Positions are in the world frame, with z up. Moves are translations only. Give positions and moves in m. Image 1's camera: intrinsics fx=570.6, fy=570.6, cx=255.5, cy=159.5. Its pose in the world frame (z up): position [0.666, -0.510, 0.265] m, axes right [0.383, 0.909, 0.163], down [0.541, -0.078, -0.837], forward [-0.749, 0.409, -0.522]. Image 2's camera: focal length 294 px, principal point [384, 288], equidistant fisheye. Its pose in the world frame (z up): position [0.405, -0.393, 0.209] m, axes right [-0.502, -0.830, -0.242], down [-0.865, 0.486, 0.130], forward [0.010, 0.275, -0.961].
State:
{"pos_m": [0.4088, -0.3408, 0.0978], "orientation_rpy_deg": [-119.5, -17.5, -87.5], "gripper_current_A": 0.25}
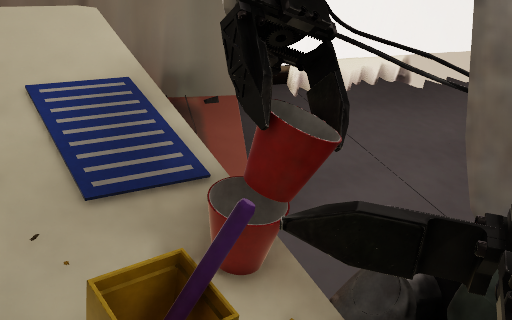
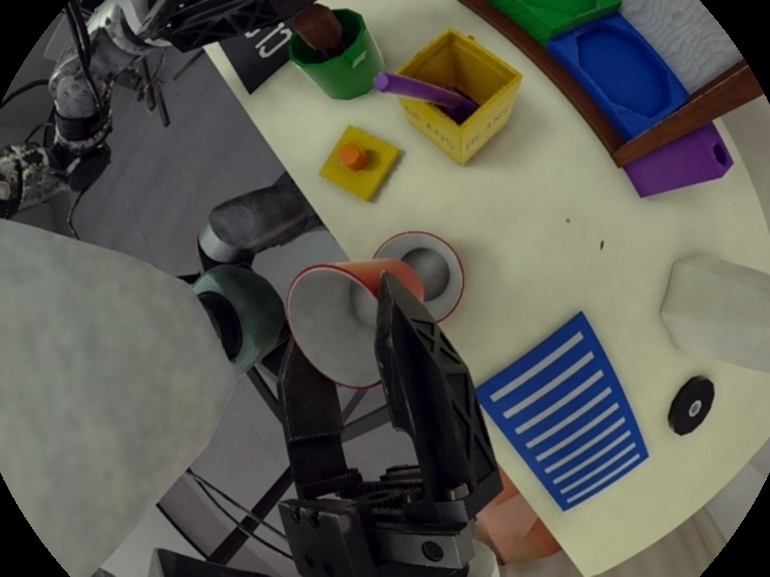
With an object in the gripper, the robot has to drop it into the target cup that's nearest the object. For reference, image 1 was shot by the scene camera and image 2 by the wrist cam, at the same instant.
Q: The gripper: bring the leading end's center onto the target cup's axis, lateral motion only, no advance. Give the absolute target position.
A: [0.4075, -0.3521, 0.0978]
